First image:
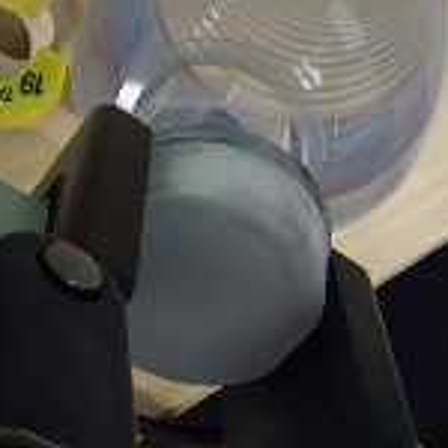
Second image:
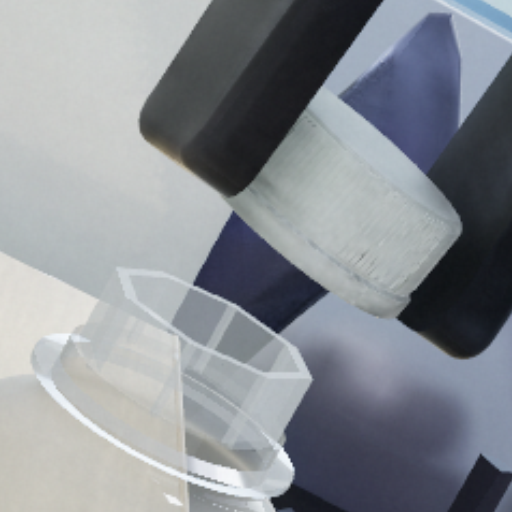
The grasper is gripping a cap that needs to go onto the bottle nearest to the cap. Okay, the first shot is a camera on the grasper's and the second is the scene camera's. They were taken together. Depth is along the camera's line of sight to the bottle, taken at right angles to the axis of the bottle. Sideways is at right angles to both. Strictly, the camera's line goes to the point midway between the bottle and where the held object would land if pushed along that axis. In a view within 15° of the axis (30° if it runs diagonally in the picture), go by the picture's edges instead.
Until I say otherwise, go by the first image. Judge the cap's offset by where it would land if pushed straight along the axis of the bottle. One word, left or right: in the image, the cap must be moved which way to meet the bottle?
left
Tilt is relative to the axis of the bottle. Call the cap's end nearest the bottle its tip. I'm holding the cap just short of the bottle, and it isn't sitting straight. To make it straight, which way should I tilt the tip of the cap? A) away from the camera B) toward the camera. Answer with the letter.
A
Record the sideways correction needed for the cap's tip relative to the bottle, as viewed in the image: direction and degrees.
Right, 9°
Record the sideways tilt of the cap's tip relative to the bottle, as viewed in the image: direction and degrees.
Left, 9°
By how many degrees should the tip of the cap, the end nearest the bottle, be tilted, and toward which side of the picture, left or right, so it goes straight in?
9° to the right
